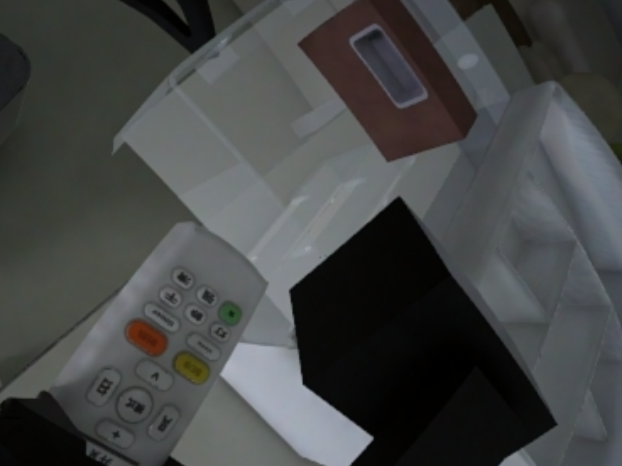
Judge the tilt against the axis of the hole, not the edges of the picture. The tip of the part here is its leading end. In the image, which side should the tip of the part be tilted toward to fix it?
Right
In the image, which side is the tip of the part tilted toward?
Left
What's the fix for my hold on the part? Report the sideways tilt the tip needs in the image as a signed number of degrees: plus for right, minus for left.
8°
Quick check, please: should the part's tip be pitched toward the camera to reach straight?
No
